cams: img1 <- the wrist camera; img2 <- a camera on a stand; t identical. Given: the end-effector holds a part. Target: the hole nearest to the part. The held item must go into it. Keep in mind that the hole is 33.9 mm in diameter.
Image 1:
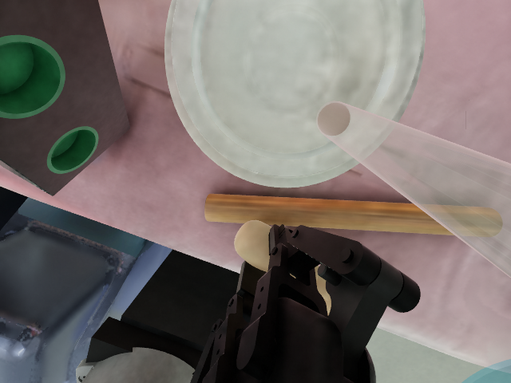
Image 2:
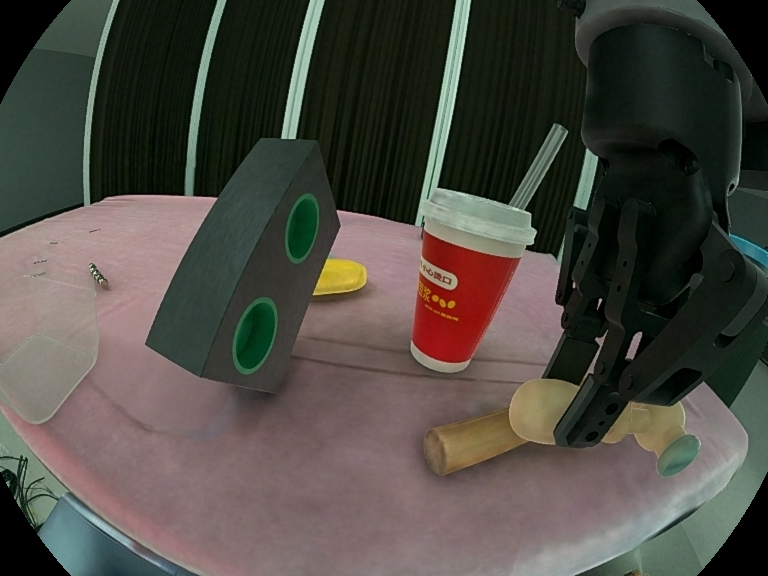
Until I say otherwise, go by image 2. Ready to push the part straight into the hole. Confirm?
No. Shift the part 14 mm toward the viewer. Then slide it straight in.
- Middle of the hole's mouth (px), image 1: (75, 150)
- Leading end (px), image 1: (239, 230)
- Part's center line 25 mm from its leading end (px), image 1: (264, 247)
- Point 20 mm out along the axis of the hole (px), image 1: (101, 166)
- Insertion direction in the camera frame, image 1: [-0.82, -0.55, -0.12]
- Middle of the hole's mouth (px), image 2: (257, 336)
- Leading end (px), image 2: (513, 405)
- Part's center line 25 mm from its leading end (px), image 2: (555, 412)
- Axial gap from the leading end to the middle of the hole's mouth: 129 mm
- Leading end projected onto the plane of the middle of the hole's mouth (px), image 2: (269, 340)
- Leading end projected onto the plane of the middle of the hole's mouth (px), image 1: (90, 136)
